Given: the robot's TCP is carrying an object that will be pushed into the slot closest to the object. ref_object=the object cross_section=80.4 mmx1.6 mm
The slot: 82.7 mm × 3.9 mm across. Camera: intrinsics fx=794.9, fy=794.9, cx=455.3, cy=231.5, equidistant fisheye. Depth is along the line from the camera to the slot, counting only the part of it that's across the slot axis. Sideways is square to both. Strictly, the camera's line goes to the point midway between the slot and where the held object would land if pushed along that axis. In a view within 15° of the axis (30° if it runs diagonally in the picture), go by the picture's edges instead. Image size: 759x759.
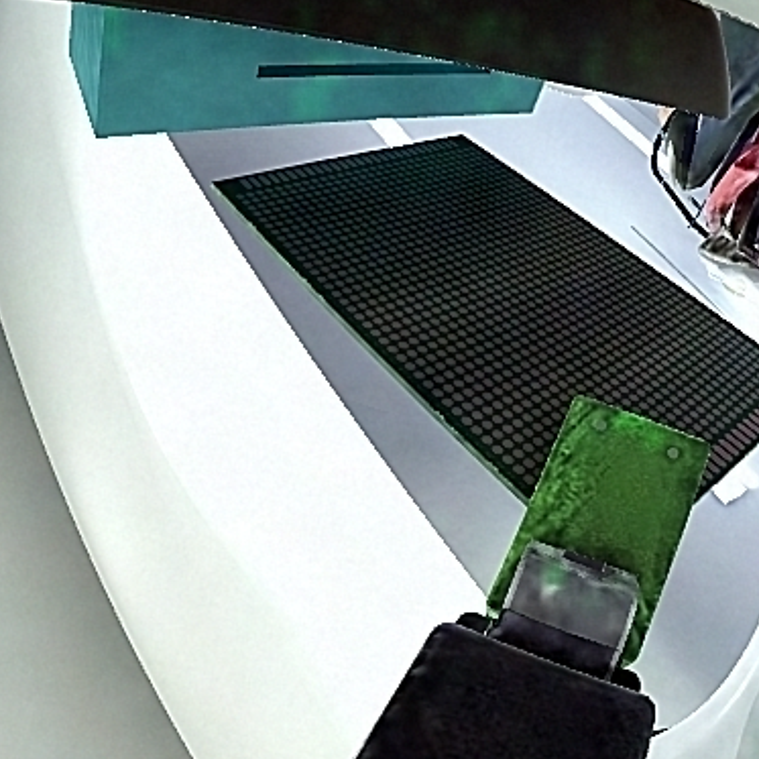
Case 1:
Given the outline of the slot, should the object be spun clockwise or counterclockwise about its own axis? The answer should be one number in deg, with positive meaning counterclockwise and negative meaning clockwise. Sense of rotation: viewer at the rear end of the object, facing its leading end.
0
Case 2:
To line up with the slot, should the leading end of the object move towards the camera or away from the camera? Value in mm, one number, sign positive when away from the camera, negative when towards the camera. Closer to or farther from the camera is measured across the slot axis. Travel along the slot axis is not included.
16
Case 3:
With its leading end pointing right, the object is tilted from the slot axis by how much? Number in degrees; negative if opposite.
-10
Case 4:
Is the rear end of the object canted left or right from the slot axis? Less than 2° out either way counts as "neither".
Right
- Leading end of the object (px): [350, 157]
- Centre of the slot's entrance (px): [384, 69]
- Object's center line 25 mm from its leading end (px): [410, 206]
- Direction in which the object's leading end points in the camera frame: [-0.66, -0.52, 0.54]
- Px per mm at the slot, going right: 3.3
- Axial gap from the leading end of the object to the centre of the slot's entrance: 36 mm
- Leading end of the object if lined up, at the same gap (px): [444, 133]
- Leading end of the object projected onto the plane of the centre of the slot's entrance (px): [297, 87]
